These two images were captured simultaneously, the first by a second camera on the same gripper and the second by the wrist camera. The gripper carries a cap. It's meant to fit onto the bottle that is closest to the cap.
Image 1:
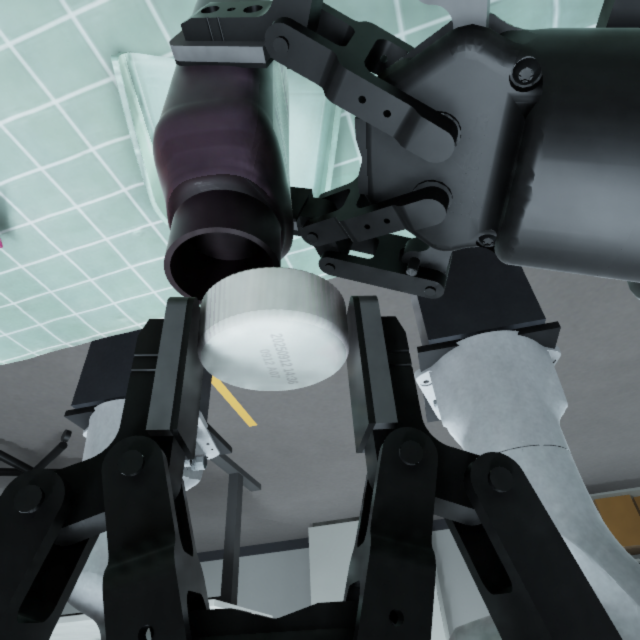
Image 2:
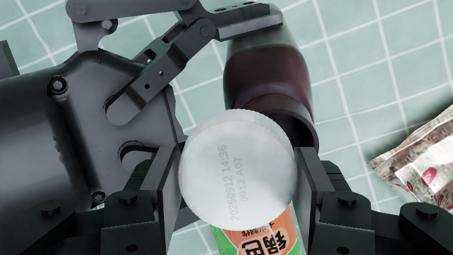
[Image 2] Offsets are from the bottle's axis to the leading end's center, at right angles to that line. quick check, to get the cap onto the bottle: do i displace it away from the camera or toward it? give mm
away from the camera, 3.7 mm
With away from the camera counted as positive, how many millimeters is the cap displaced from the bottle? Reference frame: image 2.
-3.7 mm
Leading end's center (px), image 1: (274, 312)
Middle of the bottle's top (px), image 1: (223, 272)
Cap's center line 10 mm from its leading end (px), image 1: (274, 342)
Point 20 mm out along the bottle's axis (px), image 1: (217, 324)
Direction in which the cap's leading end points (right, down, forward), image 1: [-0.07, -0.83, 0.55]
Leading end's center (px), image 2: (237, 161)
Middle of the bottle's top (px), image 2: (275, 148)
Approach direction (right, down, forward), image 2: [0.02, -0.42, 0.91]
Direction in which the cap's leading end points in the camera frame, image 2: [0.03, -0.33, 0.94]
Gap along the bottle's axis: 14.3 mm
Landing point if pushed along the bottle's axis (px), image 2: (237, 144)
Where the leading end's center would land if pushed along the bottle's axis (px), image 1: (274, 277)
